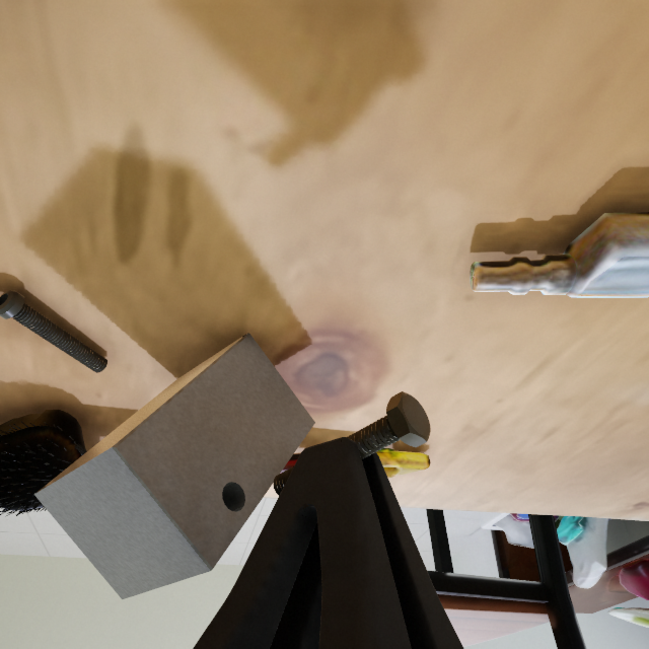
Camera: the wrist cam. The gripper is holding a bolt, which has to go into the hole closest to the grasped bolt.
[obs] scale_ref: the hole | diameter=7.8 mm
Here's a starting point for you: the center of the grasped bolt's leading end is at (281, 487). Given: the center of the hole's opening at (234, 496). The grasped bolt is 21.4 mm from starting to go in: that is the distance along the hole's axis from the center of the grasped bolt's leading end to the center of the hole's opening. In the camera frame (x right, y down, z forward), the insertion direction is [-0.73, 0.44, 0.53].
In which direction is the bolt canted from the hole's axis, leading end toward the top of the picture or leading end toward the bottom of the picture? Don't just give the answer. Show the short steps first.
Leading end at (281, 487)
30 mm back along its center line: (375, 436)
If it were straight, that would be at (378, 447)
The difference has a component of 10.7 px toward the top of the picture
At about 4.81 px/mm, that's 10.7 / 4.81 = 2.2 mm
Its rear end leans asin(2.2 / 30) = 4° that way, so its leading end points toward the bottom of the picture
Final answer: down
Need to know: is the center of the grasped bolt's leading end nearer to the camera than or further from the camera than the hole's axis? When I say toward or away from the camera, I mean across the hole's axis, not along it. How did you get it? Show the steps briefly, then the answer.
Leading end at (281, 487), hole at (234, 496)
Gap along the axis ≈ 21.4 mm
Pushed straight in, it lands at (224, 510)
Its miss has a component of 13.0 px nearer to the camera
Scale that way ≈ 2.91 px/mm
Offset = 13.0 / 2.91 = 4.5 mm
Final answer: nearer
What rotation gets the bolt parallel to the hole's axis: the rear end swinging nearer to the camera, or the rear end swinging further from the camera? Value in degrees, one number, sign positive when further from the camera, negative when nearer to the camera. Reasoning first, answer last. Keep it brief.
If it were straight, the bolt would be seen about 47° from end-on
It's seen about 49° from end-on
Its rear end leans 49 - 47 = 2° further from the camera, so its leading end points nearer to the camera
Final answer: -2
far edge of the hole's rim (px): (244, 492)
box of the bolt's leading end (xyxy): [271, 475, 290, 498]
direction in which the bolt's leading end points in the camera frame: [-0.72, 0.50, 0.48]
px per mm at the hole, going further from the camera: 2.8
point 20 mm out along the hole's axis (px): (285, 474)
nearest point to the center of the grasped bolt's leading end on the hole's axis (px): (289, 473)
